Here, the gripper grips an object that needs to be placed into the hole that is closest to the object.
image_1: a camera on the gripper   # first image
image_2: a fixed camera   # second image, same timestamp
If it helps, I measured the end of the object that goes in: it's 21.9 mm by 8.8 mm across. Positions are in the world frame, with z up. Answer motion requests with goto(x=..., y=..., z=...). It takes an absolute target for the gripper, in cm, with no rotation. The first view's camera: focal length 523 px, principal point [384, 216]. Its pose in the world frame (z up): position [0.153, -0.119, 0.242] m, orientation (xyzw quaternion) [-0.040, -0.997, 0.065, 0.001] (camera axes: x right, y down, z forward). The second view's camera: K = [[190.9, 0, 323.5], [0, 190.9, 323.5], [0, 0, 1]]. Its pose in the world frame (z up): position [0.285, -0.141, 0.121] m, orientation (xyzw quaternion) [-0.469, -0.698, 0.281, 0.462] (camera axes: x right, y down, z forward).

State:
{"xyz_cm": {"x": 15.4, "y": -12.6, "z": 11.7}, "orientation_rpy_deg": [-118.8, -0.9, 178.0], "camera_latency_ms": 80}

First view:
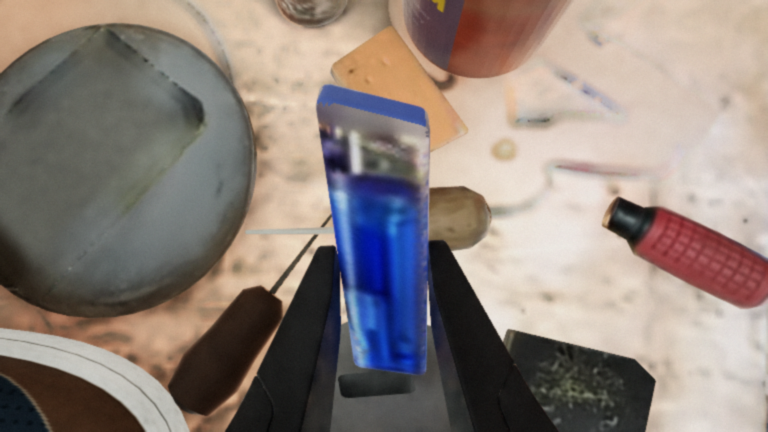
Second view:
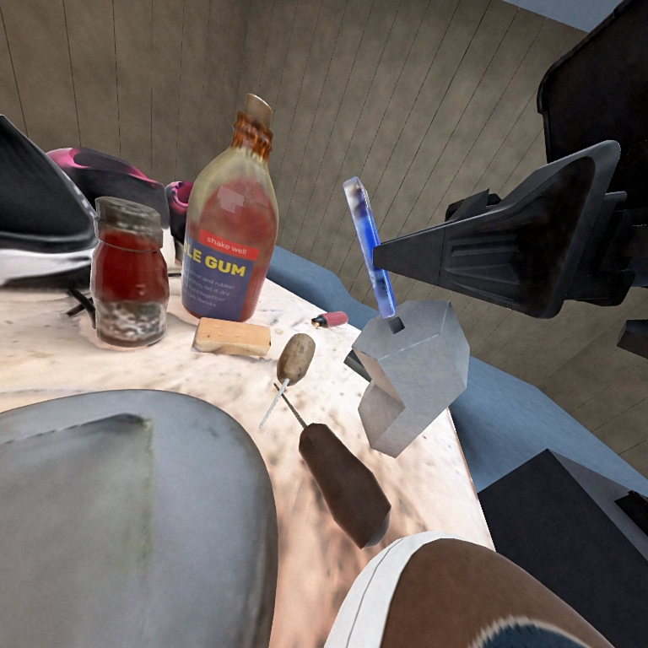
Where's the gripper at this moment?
{"x": 15.4, "y": -12.6, "z": 11.7}
